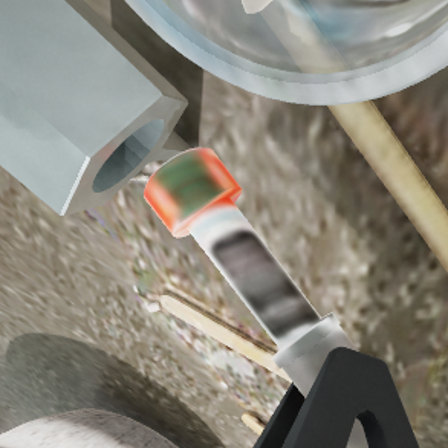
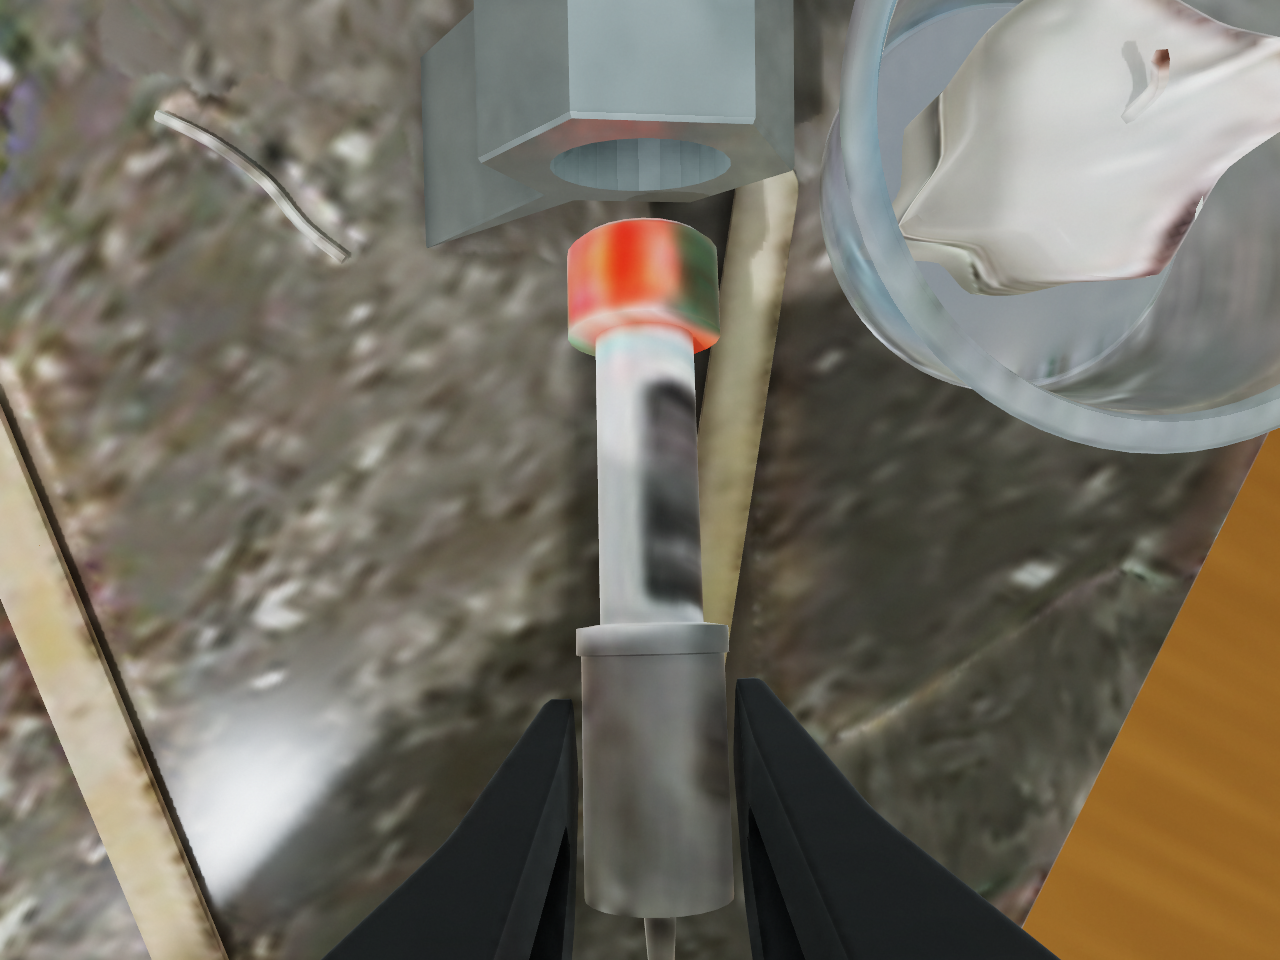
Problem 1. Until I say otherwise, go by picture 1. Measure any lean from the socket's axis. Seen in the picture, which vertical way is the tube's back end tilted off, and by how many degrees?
Down, 10°

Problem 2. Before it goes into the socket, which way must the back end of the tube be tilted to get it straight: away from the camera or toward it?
The back end must be tilted 9° away from the camera.

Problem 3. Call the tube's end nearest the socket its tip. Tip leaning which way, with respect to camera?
Away from the camera.

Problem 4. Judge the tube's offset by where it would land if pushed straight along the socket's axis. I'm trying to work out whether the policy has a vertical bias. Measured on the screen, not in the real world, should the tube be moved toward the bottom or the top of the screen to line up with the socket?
Bottom

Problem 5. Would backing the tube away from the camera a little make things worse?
Yes
